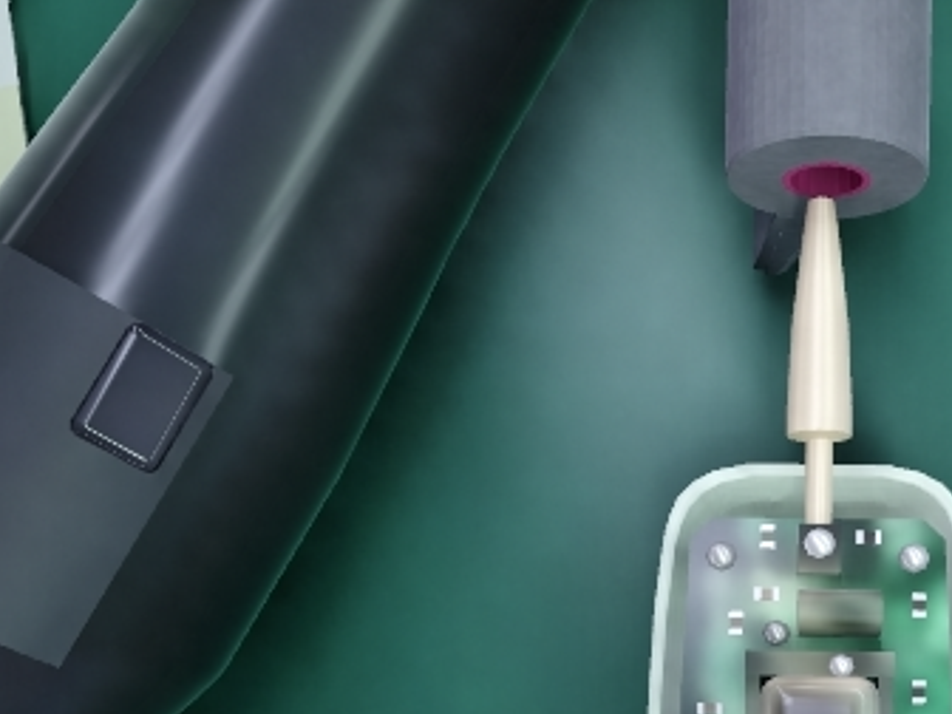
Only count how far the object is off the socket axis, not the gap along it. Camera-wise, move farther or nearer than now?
Nearer

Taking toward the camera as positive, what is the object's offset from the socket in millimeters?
-2 mm
